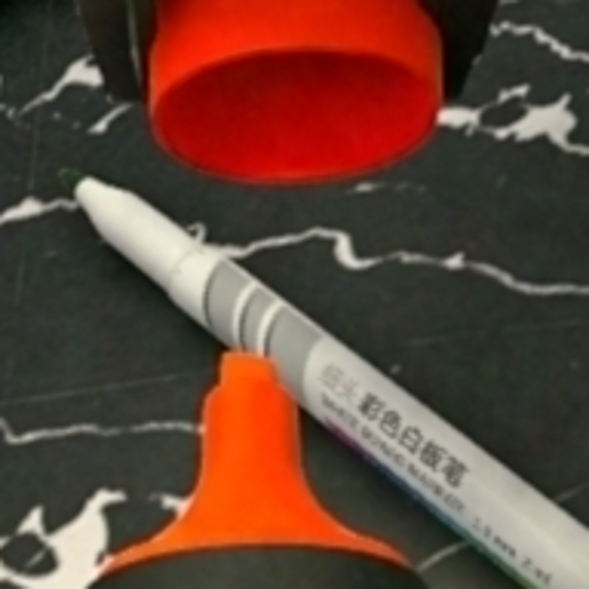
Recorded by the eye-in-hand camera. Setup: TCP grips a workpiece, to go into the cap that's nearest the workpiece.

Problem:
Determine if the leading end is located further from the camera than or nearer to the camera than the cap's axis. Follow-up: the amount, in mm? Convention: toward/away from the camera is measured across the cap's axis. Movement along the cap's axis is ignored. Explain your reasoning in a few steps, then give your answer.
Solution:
Leading end at (248, 352), cap at (296, 116)
Gap along the axis ≈ 27.4 mm
Pushed straight in, it lands at (249, 134)
Its miss has a component of 17.7 px further from the camera
Scale that way ≈ 8.08 px/mm
Offset = 17.7 / 8.08 = 2.2 mm
So: Further, 2.2 mm
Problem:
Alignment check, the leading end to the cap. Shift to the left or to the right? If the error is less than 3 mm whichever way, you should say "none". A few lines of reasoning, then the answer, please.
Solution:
Leading end at (248, 352), cap at (296, 116)
Gap along the axis ≈ 27.4 mm
Pushed straight in, it lands at (249, 134)
Its miss has a component of 47.1 px to the left
Scale that way ≈ 10.83 px/mm
Offset = 47.1 / 10.83 = 4.3 mm
So: Right
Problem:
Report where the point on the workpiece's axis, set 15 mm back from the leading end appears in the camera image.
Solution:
(251, 488)
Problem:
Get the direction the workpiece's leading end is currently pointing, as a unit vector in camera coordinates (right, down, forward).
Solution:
[0.00, -0.73, 0.68]
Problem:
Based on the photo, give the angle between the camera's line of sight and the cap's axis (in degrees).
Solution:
42°
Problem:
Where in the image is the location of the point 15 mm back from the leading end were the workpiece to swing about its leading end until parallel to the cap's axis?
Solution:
(248, 489)
